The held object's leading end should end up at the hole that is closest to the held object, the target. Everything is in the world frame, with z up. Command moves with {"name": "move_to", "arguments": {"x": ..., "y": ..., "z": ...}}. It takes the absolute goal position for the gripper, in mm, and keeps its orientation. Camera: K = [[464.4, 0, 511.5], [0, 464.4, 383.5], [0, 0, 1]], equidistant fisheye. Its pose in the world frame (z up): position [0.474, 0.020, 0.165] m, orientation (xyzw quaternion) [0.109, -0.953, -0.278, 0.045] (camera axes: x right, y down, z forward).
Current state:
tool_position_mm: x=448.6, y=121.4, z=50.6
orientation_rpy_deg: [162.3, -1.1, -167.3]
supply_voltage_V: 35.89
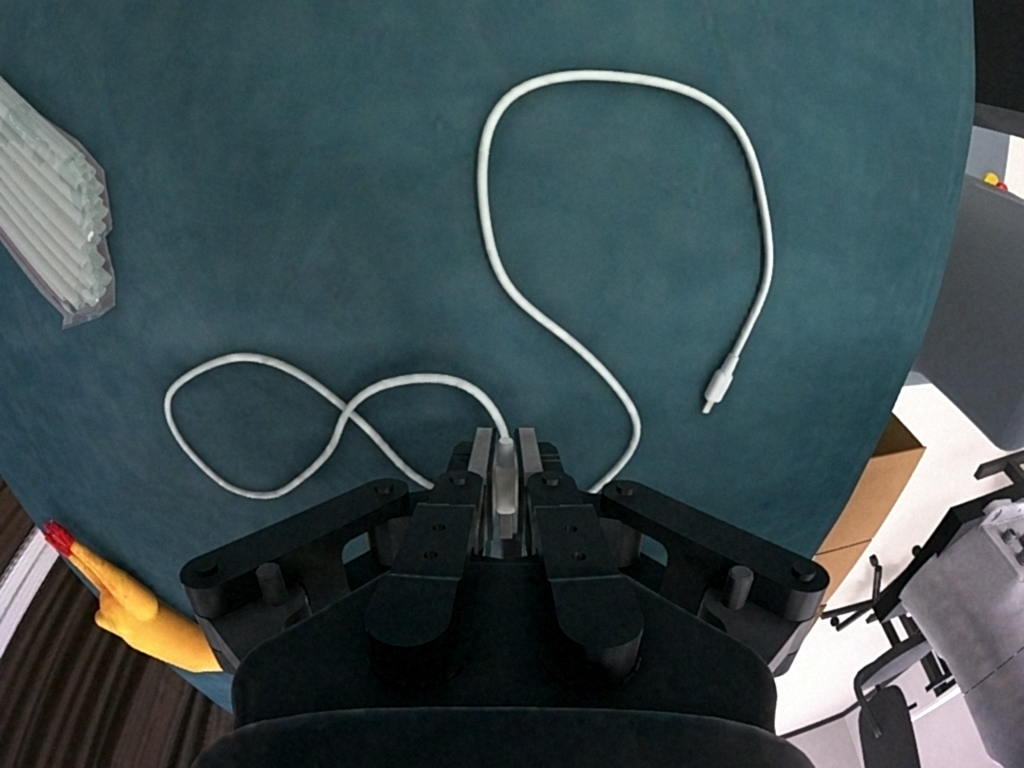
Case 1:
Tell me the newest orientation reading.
[162.3, -1.1, -167.3]
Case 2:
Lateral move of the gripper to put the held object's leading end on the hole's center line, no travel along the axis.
{"name": "move_to", "arguments": {"x": 446.2, "y": 120.8, "z": 50.8}}
